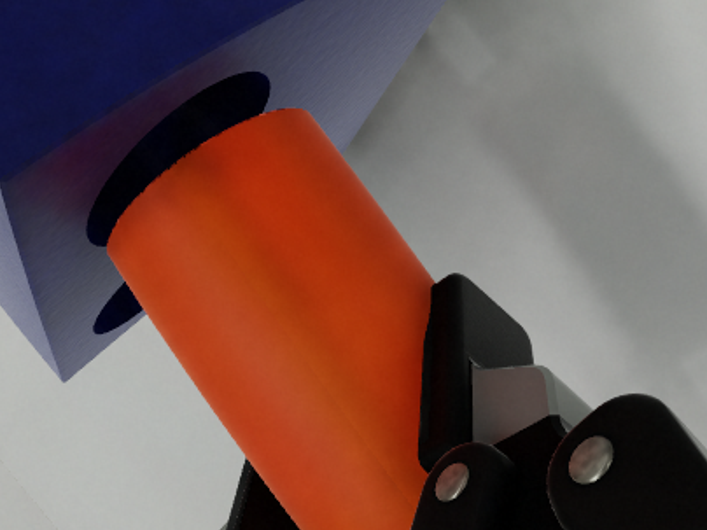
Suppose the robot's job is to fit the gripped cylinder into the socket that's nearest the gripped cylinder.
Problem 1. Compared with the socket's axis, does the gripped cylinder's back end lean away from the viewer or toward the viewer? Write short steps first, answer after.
If it were straight, the gripped cylinder would be seen about 75° from end-on
It's seen about 74° from end-on
Its back end leans 75 - 74 = 1° toward the viewer, so its leading end points away from the viewer
Final answer: Toward
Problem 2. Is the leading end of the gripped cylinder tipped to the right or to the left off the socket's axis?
Right
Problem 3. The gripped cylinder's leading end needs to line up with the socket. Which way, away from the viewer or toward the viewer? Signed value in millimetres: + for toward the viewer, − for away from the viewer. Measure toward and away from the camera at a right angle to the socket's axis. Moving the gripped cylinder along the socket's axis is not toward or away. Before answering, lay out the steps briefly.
Leading end at [210, 186], socket at [181, 162]
Gap along the axis ≈ 8.5 mm
Pushed straight in, it lands at [181, 155]
Its miss has a component of 5.6 px toward the viewer
Scale that way ≈ 1.64 px/mm
Offset = 5.6 / 1.64 = 3.4 mm
Final answer: -3.4
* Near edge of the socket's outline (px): [150, 130]
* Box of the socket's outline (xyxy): [86, 72, 270, 246]
